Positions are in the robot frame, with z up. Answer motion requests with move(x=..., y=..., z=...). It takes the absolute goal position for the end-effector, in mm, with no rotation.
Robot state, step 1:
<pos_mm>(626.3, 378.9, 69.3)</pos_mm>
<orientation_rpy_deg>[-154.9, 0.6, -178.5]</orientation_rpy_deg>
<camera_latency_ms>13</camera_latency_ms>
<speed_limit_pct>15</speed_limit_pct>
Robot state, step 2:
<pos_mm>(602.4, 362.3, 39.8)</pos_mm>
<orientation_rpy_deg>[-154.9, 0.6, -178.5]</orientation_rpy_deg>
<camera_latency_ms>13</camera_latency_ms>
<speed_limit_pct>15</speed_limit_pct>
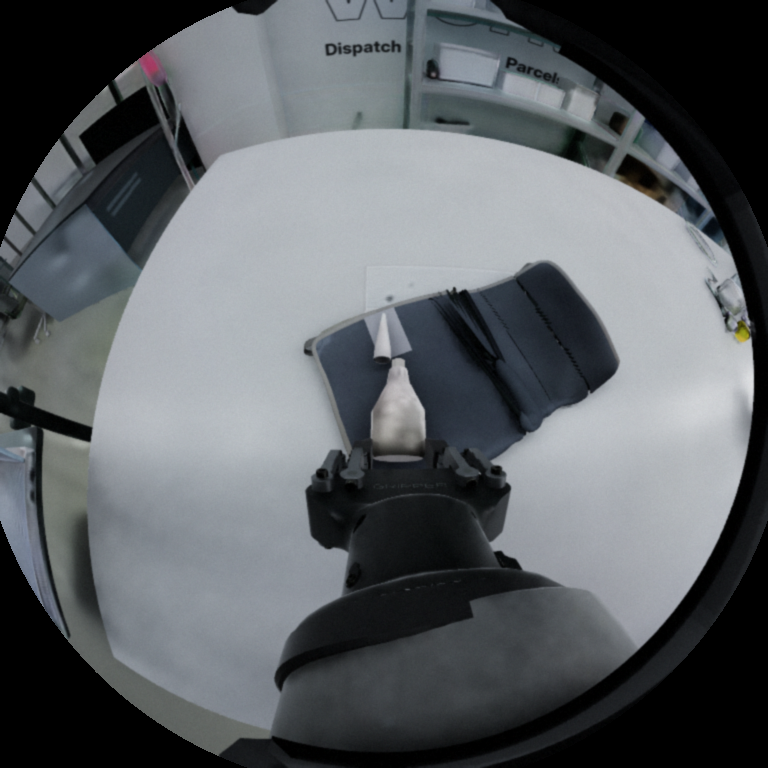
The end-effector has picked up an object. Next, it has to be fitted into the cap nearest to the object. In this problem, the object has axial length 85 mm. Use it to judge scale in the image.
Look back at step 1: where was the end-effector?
(626.3, 378.9, 69.3)

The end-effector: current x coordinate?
602.4 mm

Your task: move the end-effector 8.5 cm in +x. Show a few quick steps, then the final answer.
Now at (602.4, 362.3, 39.8)
Move by (85.0, 0.0, 0.0)
x: 602.4 + 85.0 = 687.4
y: 362.3 + 0.0 = 362.3
z: 39.8 + 0.0 = 39.8
Answer: move(x=687.4, y=362.3, z=39.8)
